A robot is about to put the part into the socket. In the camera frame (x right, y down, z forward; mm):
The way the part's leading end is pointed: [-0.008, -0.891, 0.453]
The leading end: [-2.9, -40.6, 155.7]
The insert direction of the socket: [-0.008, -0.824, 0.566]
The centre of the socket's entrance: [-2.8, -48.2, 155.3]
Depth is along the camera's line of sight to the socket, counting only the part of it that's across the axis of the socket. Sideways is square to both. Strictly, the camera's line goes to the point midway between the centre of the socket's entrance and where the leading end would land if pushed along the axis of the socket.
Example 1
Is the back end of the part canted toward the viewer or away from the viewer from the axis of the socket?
Away
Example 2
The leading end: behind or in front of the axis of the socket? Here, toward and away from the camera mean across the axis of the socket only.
Behind
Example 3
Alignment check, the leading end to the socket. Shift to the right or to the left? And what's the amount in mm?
Right, 0.1 mm
